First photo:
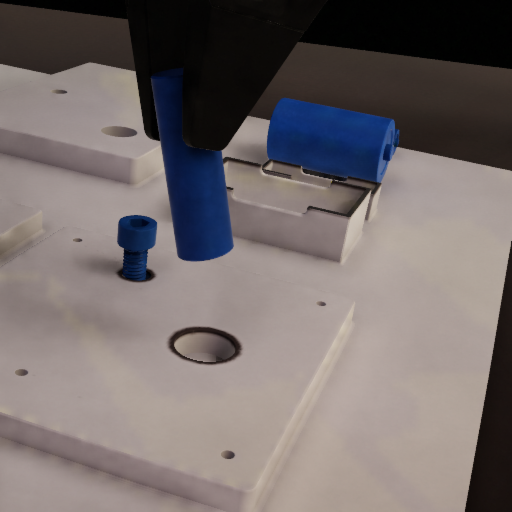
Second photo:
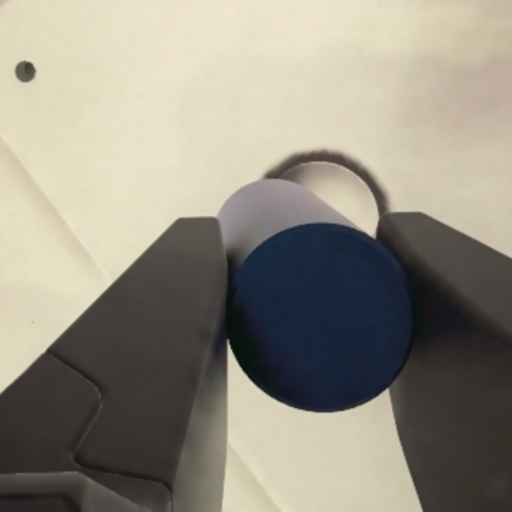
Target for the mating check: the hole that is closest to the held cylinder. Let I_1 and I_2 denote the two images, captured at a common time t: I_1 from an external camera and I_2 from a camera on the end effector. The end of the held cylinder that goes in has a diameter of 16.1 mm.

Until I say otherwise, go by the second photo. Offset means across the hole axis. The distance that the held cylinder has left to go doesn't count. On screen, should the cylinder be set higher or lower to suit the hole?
lower

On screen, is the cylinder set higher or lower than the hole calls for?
higher

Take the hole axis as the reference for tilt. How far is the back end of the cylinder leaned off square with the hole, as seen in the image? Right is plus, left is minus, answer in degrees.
11.5°

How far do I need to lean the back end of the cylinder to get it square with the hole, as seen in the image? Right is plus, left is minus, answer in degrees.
-11.5°

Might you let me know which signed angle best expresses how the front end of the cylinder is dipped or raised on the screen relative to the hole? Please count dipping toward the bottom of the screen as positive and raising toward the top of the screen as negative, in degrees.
+8.2°
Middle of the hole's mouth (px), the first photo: [205, 344]
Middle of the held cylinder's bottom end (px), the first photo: [206, 252]
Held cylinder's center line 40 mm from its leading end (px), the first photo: [185, 107]
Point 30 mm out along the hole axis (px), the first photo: [215, 252]
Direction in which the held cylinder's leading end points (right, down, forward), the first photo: [0.11, 0.94, 0.33]
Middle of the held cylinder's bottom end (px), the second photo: [274, 242]
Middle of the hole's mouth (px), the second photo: [319, 220]
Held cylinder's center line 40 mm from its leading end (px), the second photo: [311, 299]
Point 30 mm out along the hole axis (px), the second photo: [299, 277]
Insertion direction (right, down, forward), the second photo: [0.19, -0.21, 0.96]
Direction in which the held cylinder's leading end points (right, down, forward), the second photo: [-0.02, -0.08, 1.00]
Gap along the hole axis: 32.1 mm
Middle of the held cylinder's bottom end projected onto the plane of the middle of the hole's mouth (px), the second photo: [299, 186]
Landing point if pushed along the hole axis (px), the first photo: [195, 353]

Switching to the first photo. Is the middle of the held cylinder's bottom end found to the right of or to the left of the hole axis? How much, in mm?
Left, 2.5 mm

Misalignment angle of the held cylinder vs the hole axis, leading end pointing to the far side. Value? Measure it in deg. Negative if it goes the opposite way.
-5.0

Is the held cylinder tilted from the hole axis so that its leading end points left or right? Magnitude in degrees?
Right, 13.3 deg

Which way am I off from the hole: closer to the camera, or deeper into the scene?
Closer to the camera.

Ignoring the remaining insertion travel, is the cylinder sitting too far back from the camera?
No.
